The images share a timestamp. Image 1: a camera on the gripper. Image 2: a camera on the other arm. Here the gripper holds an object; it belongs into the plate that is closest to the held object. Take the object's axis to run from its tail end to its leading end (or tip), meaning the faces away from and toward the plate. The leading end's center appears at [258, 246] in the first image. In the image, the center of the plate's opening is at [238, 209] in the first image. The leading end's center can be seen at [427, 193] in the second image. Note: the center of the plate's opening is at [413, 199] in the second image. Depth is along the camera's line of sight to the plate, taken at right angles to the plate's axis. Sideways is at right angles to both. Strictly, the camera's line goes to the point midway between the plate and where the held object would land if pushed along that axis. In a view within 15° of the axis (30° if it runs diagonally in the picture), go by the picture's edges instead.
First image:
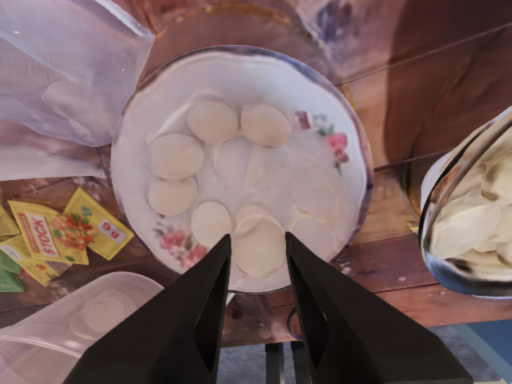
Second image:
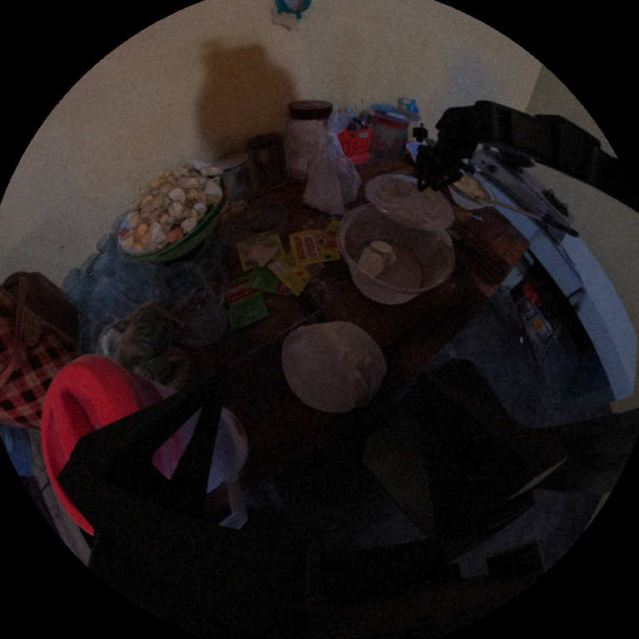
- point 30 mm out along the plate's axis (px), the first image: [230, 228]
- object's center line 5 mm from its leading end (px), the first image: [258, 251]
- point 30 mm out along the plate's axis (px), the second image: [417, 189]
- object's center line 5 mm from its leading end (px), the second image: [428, 192]
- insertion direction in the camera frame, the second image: [0.00, 0.43, 0.90]
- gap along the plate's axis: 29.0 mm
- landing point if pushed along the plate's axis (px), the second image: [423, 203]
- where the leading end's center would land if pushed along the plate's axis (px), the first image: [259, 225]
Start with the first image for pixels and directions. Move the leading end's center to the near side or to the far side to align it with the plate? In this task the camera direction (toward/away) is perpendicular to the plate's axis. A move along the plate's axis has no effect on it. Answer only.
near side
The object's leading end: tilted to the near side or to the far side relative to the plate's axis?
near side
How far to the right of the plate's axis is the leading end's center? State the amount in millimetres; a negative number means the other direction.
+22.5
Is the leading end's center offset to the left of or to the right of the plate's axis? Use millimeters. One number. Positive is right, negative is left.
+22.5
